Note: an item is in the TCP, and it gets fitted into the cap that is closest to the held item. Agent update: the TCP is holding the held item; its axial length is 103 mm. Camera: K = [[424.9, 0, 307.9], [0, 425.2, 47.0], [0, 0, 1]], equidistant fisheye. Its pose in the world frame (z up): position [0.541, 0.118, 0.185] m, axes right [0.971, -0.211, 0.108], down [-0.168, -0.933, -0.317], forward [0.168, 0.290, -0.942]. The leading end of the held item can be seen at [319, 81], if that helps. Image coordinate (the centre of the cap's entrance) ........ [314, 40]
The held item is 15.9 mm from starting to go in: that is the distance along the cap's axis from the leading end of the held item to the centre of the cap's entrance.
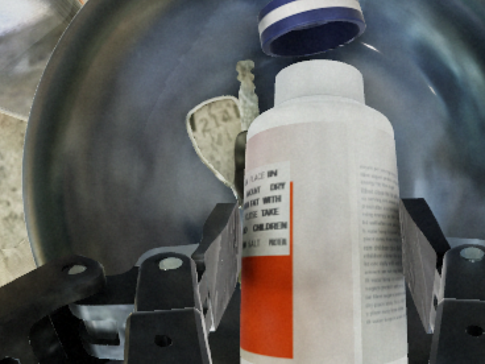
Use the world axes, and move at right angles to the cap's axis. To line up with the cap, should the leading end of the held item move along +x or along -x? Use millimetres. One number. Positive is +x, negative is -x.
1.8
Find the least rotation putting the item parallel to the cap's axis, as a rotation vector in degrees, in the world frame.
[13, 0, 13]
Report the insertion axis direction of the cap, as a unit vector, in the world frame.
[0.00, 1.00, 0.00]
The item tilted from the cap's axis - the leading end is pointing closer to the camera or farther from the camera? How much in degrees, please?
16° farther
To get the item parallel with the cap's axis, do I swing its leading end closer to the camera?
yes
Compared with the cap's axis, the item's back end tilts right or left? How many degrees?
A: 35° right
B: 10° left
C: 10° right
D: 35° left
B
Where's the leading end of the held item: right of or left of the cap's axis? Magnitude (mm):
1.8 mm left
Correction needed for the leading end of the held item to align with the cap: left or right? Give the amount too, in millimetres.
1.8 mm right
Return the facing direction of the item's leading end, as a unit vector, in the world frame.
[0.22, 0.95, -0.23]
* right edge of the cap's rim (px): [360, 29]
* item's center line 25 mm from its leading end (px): [320, 147]
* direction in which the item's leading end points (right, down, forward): [-0.01, -0.85, 0.53]
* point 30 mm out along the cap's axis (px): [332, 118]
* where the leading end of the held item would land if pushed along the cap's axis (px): [309, 40]
